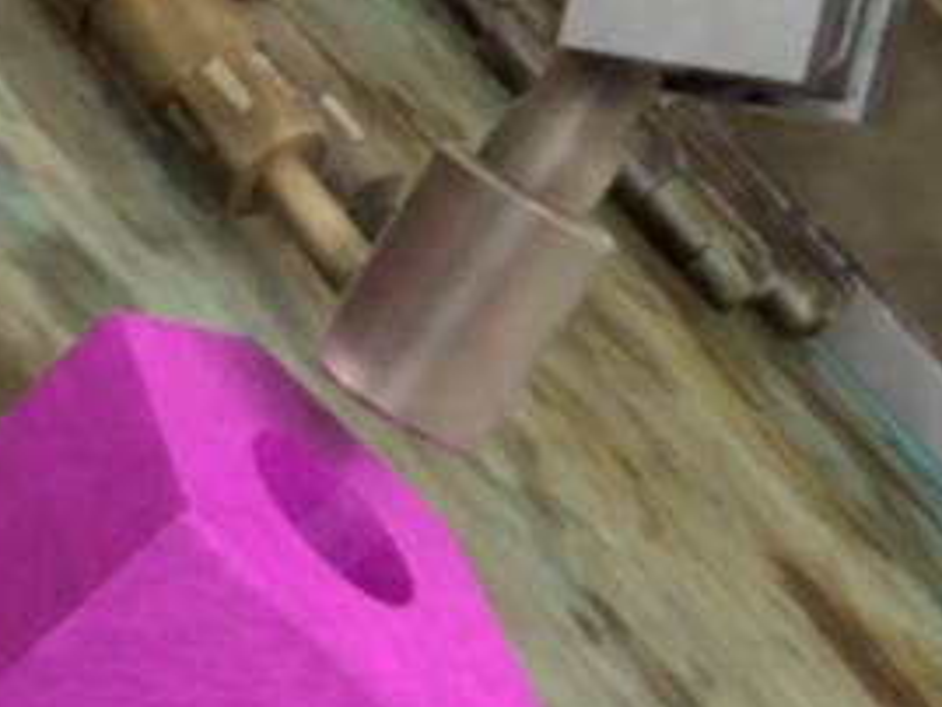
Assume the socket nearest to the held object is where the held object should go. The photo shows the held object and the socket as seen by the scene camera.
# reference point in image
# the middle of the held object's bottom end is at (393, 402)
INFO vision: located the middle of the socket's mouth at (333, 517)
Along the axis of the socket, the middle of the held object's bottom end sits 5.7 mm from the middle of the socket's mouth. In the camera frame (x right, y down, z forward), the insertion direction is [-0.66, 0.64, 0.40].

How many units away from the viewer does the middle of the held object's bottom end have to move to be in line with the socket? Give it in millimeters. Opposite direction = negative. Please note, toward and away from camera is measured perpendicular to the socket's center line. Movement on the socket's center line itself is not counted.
-10

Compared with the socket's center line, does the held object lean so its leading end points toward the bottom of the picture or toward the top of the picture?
Down

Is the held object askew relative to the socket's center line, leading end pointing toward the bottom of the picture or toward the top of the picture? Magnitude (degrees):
Down, 15°

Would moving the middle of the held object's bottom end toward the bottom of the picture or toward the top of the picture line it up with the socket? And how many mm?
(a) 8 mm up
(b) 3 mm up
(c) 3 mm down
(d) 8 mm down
c
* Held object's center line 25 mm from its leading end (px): (593, 89)
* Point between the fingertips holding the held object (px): (723, 72)
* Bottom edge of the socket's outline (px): (411, 603)
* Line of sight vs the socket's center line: 72°
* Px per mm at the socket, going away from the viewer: 4.6
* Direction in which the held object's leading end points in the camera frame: [-0.48, 0.83, 0.29]
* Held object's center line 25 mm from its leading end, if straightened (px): (671, 152)
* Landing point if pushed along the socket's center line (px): (334, 455)
